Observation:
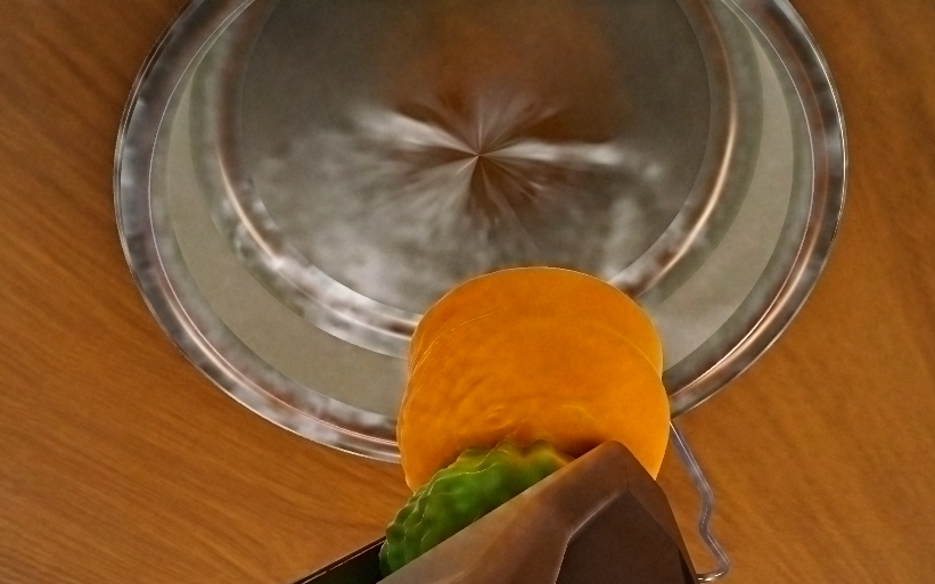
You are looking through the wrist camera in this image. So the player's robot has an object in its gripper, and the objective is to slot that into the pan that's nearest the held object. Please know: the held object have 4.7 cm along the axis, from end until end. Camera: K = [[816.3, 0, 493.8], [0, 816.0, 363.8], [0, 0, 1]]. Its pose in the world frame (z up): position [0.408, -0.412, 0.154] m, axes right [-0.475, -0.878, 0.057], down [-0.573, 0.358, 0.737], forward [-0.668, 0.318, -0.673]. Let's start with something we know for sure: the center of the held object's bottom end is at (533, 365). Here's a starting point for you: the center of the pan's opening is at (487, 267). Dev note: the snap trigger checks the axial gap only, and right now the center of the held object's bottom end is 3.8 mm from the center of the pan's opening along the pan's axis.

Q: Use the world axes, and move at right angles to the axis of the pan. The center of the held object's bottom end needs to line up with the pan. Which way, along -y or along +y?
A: -y
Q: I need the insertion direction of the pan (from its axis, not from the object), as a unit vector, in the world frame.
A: [0.00, 0.00, -1.00]
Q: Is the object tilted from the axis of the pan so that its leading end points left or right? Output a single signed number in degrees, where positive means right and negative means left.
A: 5
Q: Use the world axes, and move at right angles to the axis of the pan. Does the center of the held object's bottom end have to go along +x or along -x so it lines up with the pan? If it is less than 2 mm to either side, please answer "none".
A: +x
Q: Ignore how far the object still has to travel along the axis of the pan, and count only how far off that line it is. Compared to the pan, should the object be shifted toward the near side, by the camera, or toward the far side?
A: Toward the near side, 17 mm.
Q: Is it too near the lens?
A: No
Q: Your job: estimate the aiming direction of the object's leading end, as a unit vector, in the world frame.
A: [-0.12, -0.03, -0.99]
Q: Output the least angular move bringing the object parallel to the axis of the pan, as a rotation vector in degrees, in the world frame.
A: [2, -7, 0]
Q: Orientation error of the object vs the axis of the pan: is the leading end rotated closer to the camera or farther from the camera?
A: Farther
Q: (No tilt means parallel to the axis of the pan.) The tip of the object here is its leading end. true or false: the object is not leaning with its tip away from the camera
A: false
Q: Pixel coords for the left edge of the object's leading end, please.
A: (408, 371)
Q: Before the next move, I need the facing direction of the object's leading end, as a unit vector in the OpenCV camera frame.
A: [0.03, -0.68, 0.74]
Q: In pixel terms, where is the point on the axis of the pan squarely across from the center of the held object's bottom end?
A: (489, 286)
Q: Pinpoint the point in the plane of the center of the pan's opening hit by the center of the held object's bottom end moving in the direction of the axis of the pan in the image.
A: (531, 347)
